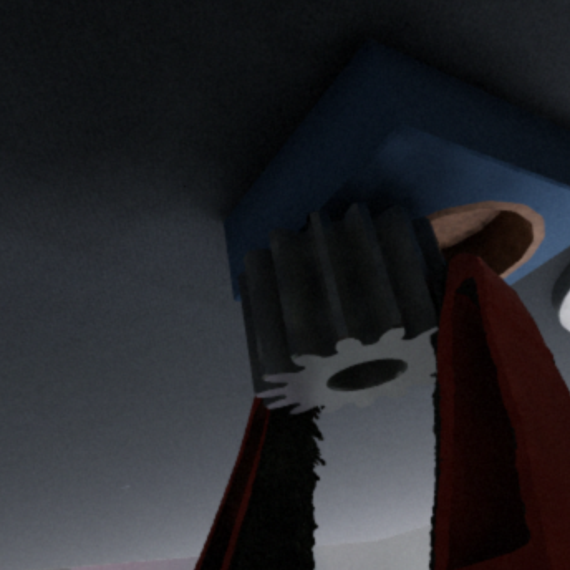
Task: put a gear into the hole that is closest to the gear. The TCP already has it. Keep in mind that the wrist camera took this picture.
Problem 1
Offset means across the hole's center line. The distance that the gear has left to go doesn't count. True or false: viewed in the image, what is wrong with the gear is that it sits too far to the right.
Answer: False
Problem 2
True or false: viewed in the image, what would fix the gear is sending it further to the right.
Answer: True
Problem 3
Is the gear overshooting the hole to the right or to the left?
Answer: left
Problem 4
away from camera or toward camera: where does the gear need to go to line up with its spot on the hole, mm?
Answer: away from camera, 24.5 mm
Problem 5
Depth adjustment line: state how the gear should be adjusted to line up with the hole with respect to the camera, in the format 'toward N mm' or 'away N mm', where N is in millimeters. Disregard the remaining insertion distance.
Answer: away 24.5 mm
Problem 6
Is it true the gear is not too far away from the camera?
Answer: Yes
